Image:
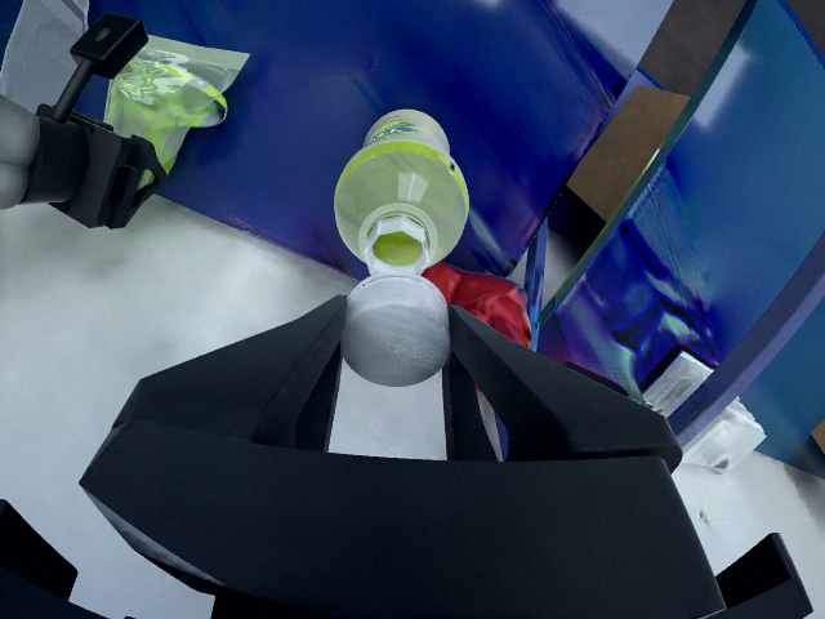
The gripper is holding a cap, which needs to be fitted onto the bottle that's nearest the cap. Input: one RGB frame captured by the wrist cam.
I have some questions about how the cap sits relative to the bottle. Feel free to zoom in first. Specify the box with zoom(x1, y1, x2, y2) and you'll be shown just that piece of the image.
zoom(320, 190, 510, 380)
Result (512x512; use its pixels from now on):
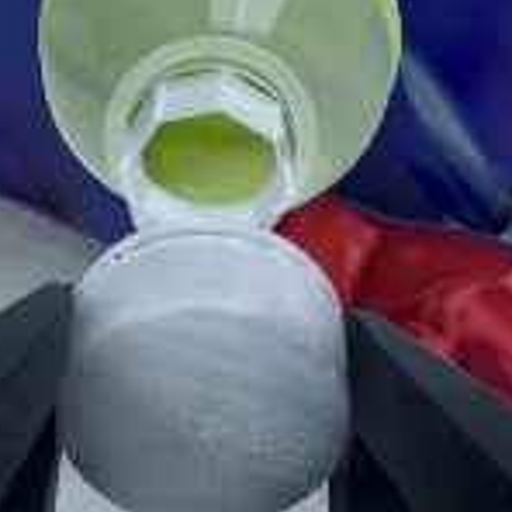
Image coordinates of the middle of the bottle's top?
[207, 183]
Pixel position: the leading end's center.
[206, 337]
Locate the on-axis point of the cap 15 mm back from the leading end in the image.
[202, 422]
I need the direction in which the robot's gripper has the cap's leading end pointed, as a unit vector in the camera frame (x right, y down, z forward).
[0.00, -0.56, 0.83]
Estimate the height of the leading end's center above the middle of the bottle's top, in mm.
34.3 mm
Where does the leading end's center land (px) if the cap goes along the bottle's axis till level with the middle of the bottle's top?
[211, 197]
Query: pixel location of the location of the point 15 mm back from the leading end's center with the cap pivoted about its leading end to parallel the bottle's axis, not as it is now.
[203, 421]
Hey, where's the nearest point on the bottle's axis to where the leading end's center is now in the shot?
[201, 321]
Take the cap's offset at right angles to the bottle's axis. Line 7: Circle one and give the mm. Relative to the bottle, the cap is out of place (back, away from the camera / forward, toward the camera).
Back, away from the camera, 2.1 mm
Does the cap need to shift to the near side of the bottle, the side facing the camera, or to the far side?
near
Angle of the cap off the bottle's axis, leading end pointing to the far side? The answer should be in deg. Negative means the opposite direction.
-1
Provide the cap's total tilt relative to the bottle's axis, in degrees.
1°
